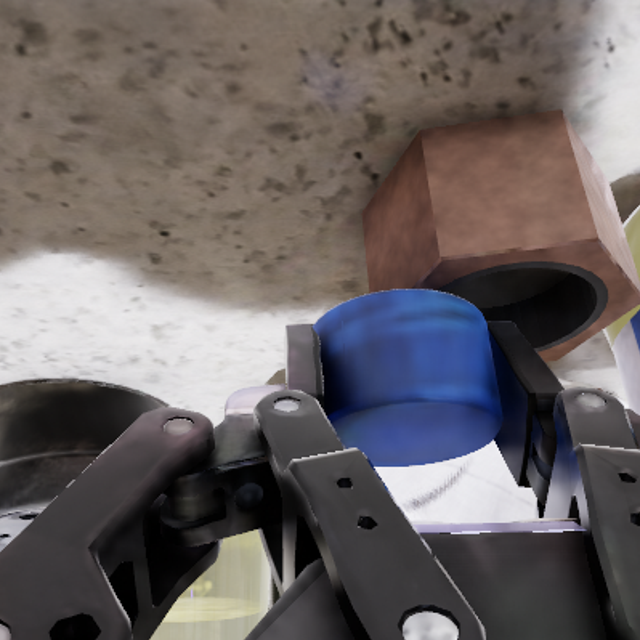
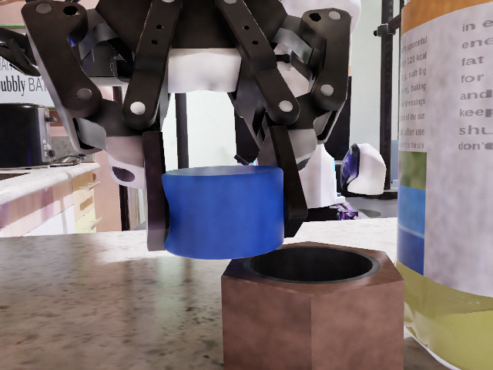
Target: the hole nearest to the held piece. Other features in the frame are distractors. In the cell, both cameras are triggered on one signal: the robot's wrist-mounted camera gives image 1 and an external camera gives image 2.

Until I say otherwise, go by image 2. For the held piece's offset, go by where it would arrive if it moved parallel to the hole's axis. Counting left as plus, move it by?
-30.0 mm
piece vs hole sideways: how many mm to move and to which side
30.0 mm, right
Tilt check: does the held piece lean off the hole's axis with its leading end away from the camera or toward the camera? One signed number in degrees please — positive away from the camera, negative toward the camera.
1
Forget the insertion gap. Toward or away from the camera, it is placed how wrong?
Too much toward the camera
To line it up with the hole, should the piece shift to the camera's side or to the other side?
the other side
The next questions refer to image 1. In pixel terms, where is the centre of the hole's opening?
(506, 316)
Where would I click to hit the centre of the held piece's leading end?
(395, 334)
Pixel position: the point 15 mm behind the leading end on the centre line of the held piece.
(401, 391)
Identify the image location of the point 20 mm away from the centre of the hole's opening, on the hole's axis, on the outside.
(521, 389)
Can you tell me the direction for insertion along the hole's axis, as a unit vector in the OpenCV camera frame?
[-0.04, -0.88, 0.48]
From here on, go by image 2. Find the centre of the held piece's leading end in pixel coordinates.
(224, 244)
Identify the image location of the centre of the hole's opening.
(309, 262)
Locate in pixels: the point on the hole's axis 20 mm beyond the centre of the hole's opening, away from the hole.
(309, 206)
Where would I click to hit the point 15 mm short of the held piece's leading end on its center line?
(222, 201)
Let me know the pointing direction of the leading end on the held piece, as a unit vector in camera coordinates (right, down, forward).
[0.03, 0.99, 0.12]
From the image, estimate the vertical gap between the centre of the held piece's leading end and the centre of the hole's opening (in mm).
7.4
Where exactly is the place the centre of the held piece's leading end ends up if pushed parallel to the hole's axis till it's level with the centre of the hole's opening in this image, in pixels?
(224, 264)
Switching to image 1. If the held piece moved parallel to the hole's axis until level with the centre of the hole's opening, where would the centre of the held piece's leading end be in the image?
(392, 307)
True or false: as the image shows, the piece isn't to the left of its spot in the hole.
False
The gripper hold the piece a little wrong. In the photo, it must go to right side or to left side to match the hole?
Right side
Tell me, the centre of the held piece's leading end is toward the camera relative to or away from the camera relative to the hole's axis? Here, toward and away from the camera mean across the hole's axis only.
toward
